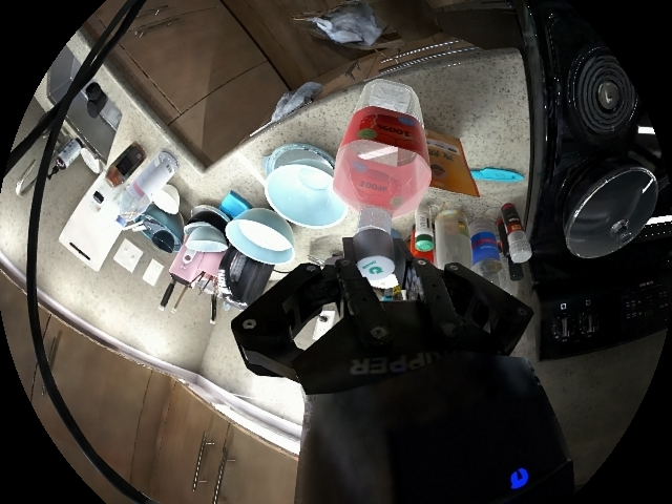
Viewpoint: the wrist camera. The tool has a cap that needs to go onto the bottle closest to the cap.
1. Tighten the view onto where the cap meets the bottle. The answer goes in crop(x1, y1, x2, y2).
crop(310, 200, 420, 310)
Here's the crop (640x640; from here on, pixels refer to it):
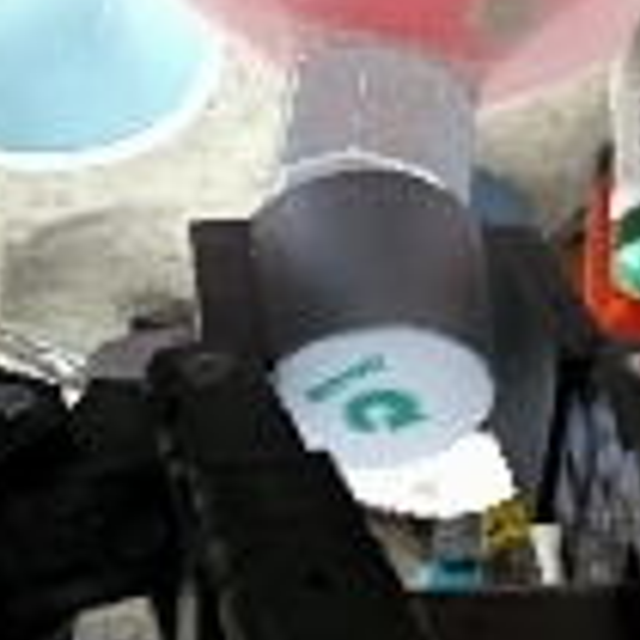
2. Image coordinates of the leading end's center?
[355, 260]
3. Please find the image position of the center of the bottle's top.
[362, 216]
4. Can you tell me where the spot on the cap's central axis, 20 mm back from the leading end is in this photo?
[372, 383]
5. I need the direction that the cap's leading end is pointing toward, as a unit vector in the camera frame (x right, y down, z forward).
[0.00, -0.75, 0.66]
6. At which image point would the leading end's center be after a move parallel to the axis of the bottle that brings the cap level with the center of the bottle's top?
[362, 215]
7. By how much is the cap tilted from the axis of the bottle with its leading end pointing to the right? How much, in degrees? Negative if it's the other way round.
-12.2
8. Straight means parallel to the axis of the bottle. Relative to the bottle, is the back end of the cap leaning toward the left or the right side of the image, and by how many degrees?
Toward the right side, 12.2 degrees
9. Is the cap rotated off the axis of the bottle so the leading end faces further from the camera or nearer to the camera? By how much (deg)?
Further, 8.3 degrees
